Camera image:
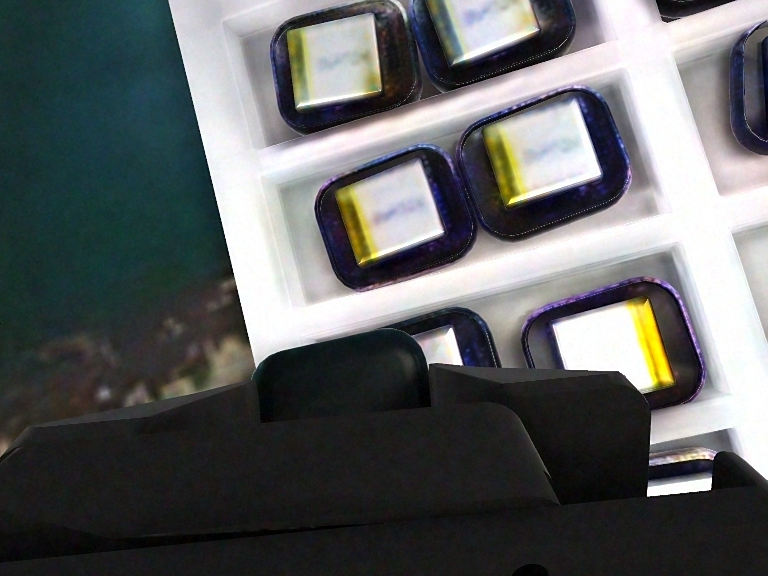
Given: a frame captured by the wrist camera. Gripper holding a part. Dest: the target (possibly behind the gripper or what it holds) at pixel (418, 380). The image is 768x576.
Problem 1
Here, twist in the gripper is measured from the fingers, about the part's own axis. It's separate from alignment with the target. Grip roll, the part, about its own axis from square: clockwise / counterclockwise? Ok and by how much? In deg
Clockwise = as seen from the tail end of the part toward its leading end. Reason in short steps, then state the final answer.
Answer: Across its leading end, its midline runs from (330, 339) to (362, 489)
Square in the fingers, that would run from (339, 338) to (352, 490)
So it's rolled about 7° counterclockwise
=> Counterclockwise, 7 deg
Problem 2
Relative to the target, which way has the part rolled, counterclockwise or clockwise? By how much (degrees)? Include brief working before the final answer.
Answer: Across its leading end, its midline runs from (330, 339) to (362, 489)
Matched to the target, that would run from (326, 340) to (366, 488)
So it's rolled about 3° clockwise
=> Clockwise, 3 deg
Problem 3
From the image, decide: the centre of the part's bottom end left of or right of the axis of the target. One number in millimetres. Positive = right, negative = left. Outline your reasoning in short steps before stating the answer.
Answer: Leading end at (346, 413), target at (418, 380)
Gap along the axis ≈ 32.2 mm
Pushed straight on, it lands at (372, 399)
Its miss has a component of 45.3 px left
Scale that way ≈ 3.27 px/mm
Offset = 45.3 / 3.27 = 13.9 mm
=> -13.9
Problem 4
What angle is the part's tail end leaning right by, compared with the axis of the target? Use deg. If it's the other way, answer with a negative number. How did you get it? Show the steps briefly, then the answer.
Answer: Leading end at (346, 413)
10 mm back along its center line: (344, 414)
If it were straight, that would be at (335, 418)
The difference has a component of 8.6 px right
At about 4.01 px/mm, that's 8.6 / 4.01 = 2.1 mm
Its tail end leans asin(2.1 / 10) = 12° that way, so its leading end points left
=> 12
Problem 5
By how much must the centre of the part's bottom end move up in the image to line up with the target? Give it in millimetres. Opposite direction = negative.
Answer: 6.0
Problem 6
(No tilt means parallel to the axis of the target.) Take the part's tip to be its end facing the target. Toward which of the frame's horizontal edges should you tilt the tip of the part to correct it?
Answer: Toward the top edge
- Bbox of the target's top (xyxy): [360, 323, 478, 436]
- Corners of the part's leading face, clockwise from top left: (242, 359), (416, 320), (451, 468), (271, 510)
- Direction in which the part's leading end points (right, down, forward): [-0.02, 0.15, 0.99]
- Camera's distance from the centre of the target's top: 20.4 cm
